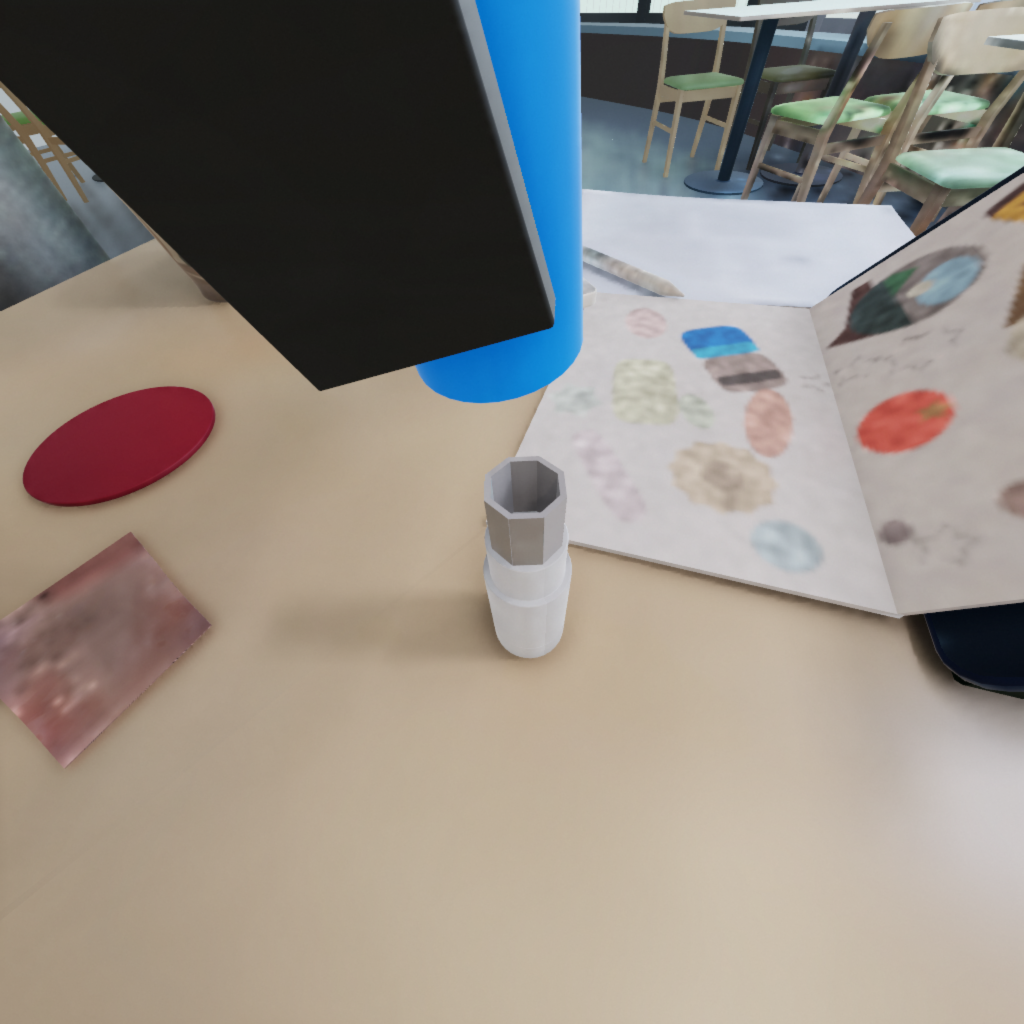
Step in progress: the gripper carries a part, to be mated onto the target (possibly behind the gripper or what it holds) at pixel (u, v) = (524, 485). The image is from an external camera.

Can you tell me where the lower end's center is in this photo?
(498, 345)
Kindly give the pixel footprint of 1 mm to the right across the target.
4.6
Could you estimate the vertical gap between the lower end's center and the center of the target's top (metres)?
0.0349
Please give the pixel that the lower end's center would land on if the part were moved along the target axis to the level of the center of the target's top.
(510, 498)
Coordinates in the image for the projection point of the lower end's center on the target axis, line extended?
(519, 331)
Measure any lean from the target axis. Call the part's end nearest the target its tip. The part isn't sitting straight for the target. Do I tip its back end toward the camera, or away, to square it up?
Away
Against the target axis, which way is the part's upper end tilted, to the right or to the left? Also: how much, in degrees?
7° left
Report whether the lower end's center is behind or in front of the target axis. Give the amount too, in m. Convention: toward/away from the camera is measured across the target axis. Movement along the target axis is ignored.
0.0033 m in front
